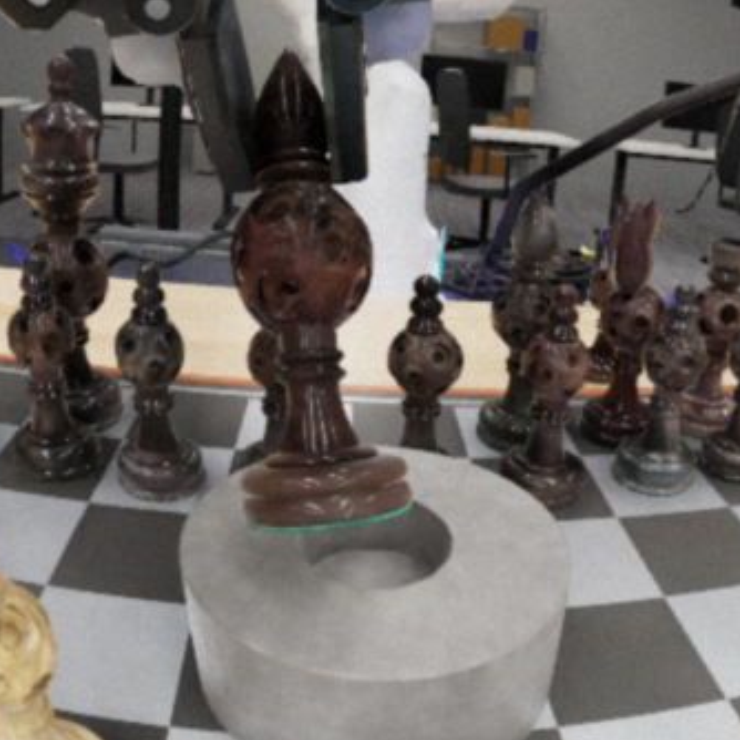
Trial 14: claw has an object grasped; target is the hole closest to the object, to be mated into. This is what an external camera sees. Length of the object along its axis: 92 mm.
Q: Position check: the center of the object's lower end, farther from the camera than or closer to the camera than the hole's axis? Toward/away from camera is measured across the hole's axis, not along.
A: closer
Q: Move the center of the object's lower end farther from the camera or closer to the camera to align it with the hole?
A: farther
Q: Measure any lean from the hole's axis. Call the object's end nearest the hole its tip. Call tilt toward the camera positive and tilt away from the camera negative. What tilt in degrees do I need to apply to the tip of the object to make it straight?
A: -28°
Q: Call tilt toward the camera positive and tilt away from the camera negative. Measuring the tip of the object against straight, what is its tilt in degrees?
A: +28°
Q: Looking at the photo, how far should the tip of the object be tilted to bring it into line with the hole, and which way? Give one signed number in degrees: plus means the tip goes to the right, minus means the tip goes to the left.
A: -9°
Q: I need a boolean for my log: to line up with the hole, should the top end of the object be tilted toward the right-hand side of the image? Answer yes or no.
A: yes
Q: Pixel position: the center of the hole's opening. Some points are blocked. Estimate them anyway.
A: (375, 537)
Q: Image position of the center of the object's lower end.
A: (329, 518)
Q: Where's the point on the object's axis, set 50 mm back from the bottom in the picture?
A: (298, 242)
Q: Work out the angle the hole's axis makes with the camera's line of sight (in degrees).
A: 54°
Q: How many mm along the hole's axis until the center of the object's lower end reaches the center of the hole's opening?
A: 14.4 mm
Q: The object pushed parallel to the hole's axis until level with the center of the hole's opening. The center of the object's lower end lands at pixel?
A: (330, 580)
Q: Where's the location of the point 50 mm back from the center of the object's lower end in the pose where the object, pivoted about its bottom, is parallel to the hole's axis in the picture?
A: (334, 240)
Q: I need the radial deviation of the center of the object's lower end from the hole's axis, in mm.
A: 16.8 mm
